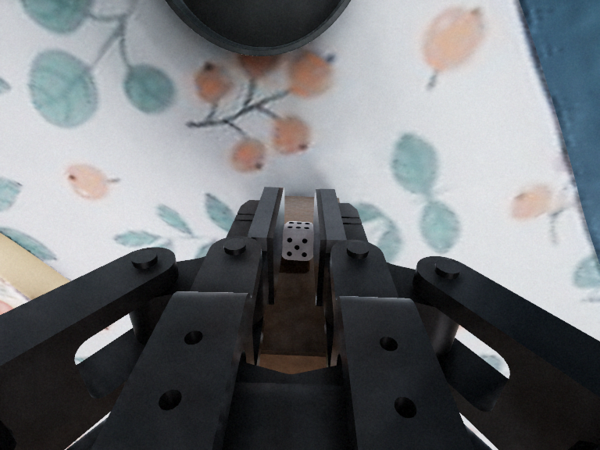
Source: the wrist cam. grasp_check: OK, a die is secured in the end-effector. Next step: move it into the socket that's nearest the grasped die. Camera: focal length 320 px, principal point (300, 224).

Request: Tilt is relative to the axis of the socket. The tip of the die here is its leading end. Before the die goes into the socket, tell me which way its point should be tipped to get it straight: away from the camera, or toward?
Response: Away
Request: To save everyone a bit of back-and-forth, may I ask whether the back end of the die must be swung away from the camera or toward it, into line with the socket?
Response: Toward
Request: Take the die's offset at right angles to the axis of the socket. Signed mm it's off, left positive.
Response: -2.5 mm
